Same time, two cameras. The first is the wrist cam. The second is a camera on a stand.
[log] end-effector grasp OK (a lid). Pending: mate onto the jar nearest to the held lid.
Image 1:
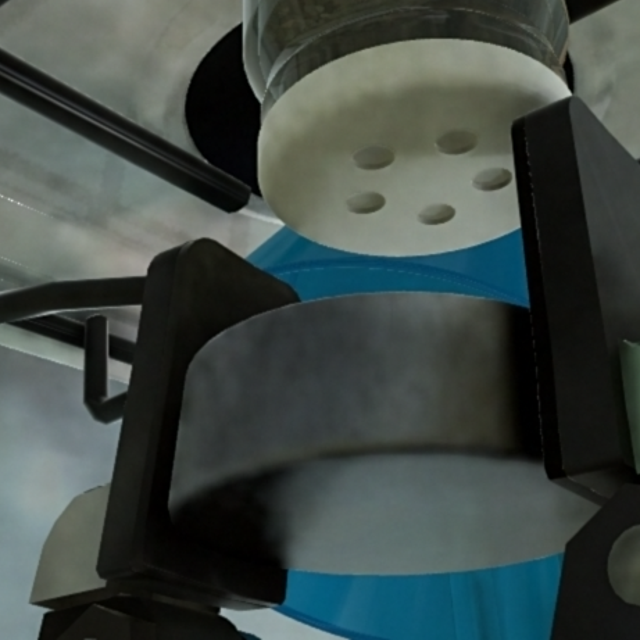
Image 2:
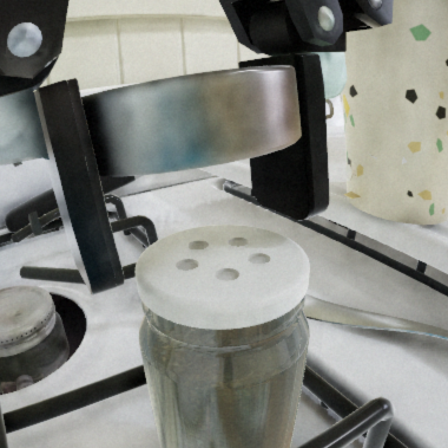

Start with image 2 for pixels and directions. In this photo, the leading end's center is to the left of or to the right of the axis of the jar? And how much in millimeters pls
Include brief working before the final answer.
Leading end at [191, 146], jar at [222, 255]
Gap along the axis ≈ 24.6 mm
Pushed straight on, it lands at [198, 256]
Its miss has a component of 23.5 px left
Scale that way ≈ 4.47 px/mm
Offset = 23.5 / 4.47 = 5.3 mm
Answer: Left, 5.3 mm
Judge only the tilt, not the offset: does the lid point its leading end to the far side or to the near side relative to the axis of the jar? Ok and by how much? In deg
Near side, 1°
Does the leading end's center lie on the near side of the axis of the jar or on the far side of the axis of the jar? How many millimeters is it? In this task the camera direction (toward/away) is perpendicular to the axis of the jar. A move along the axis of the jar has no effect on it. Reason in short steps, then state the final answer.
Image 2: leading end at [191, 146], jar at [222, 255]
Image 1: leading end at [400, 384], jar at [424, 180]
Let g be the gap along the axis, d the offset away from image 2's camera, and s the offset to the right in image 2
s ≈ -5.3 mm
In image 2 it looks 22.0 mm out along the axis: 0.89 g + 0.45 d + 0.02 s = 22.0
In image 1 it looks 20.6 mm out along the axis: 0.84 g - 0.54 d - 0.01 s = 20.6
Solving: g = 24.7 mm, d = 0.3 mm
Answer: Far side, 0.3 mm
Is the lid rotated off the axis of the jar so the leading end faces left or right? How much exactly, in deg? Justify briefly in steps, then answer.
Leading end at [191, 146]
10 mm back along its center line: [183, 97]
If it were straight, that would be at [188, 97]
The difference has a component of 4.9 px left
At about 5.15 px/mm, that's 4.9 / 5.15 = 1.0 mm
Its tail end leans asin(1.0 / 10) = 6° that way, so its leading end points right
Answer: Right, 6°
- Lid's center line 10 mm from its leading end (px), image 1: [400, 482]
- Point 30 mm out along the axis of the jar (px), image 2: [216, 119]
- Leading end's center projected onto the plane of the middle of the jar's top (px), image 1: [381, 186]
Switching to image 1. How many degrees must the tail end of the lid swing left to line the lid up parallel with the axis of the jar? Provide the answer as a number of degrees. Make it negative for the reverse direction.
-5
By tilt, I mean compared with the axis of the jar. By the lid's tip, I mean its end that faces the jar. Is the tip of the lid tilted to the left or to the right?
The tip is tilted to the right.
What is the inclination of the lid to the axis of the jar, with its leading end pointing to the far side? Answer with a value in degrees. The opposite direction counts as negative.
0
